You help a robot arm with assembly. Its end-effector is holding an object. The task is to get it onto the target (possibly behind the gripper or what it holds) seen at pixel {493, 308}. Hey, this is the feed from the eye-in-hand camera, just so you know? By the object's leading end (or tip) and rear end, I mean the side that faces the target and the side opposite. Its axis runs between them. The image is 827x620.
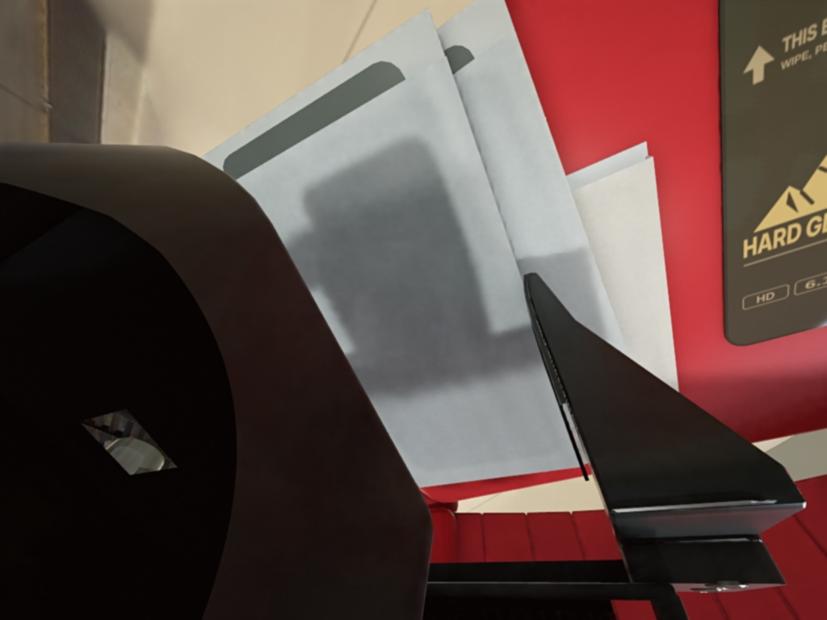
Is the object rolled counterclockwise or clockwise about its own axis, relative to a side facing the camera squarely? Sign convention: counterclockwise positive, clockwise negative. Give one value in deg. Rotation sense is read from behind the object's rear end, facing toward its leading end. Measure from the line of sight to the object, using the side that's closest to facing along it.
32

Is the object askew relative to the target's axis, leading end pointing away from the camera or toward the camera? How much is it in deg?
Toward, 1°

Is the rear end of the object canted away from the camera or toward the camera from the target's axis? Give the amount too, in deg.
Away, 1°

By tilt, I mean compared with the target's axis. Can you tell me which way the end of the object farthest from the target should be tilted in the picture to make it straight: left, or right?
Right

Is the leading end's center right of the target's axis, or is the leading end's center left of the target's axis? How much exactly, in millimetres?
Left, 29.1 mm

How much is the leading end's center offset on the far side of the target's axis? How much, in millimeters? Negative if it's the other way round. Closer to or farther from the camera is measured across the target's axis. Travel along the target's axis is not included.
2.1

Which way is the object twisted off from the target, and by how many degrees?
Clockwise, 6°

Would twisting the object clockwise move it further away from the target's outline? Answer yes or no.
Yes

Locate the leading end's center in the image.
(423, 344)

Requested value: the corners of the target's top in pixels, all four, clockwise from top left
(278, 174), (501, 4), (649, 405), (489, 454)

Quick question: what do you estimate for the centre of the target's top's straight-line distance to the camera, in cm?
14.4 cm

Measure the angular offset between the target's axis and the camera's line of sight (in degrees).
32°

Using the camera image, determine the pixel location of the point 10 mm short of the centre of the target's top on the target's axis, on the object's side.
(496, 321)

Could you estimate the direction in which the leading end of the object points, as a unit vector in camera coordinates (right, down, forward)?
[0.14, -0.53, 0.84]

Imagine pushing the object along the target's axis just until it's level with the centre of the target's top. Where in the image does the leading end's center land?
(425, 318)
